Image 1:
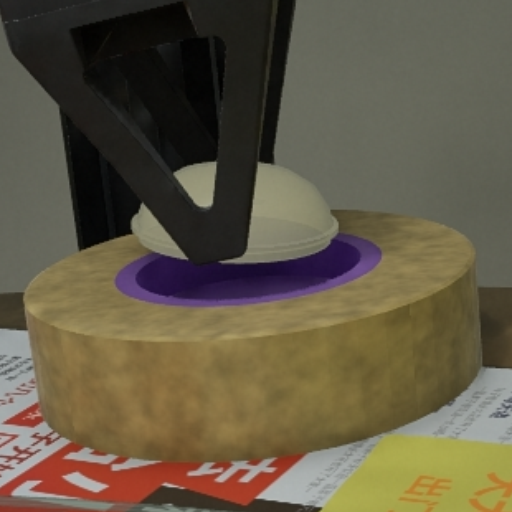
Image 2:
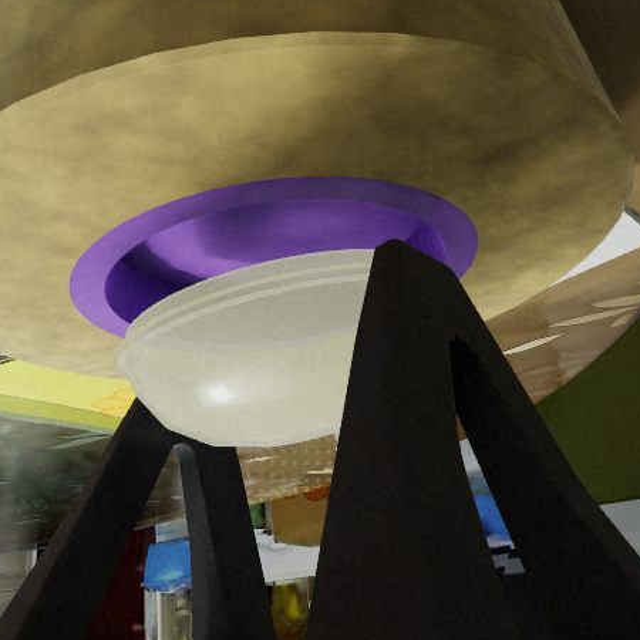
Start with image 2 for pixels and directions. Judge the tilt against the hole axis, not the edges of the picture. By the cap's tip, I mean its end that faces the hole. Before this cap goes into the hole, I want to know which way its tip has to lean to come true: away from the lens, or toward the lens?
Away from the lens
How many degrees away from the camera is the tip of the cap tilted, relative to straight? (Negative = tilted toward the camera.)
-4°
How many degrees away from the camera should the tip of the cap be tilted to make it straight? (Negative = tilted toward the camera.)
4°
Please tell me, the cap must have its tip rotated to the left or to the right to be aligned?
To the right.
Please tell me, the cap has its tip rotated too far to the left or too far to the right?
Too far to the left.
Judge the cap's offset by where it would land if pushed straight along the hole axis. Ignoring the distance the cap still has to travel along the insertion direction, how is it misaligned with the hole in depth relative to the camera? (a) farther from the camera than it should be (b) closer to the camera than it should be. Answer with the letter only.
b
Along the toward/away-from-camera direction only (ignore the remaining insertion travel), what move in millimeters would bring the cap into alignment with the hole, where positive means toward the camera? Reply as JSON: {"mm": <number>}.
{"mm": -4.8}
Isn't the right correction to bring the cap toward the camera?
No
